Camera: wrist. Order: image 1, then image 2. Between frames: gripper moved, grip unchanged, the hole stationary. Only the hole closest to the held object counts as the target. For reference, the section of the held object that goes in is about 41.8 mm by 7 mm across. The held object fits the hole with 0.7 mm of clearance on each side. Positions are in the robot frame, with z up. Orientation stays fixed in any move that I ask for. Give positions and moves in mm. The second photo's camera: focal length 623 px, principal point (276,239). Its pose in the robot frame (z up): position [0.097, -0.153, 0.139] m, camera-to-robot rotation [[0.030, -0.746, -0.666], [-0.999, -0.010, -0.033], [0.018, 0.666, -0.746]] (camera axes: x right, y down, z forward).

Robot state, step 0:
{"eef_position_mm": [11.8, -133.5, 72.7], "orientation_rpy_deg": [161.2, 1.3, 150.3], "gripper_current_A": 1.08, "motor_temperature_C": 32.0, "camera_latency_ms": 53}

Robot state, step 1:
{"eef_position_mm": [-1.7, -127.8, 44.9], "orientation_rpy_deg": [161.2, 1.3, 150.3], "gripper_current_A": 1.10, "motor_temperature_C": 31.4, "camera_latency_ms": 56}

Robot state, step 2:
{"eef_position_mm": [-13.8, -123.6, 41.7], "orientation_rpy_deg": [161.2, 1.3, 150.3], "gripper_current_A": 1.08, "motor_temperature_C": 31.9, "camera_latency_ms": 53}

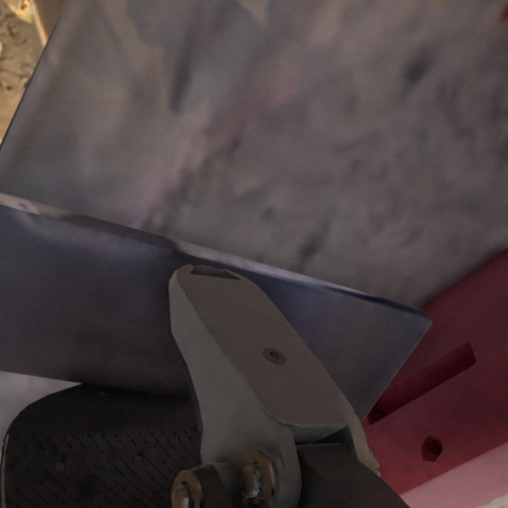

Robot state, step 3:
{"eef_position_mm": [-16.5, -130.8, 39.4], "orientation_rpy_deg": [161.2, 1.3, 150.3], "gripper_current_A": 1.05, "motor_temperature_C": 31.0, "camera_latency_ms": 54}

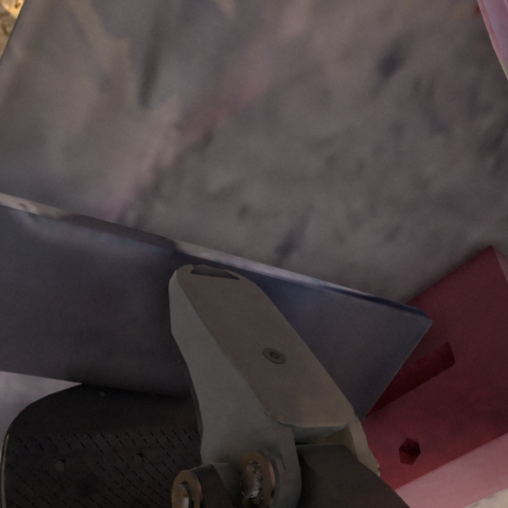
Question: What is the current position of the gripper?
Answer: [-16.5, -130.8, 39.4]
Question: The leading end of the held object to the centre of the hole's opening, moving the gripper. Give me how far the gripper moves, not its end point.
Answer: [-6.8, -2.3, 1.2]
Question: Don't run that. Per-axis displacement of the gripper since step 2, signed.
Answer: [-2.7, -7.2, -2.3]
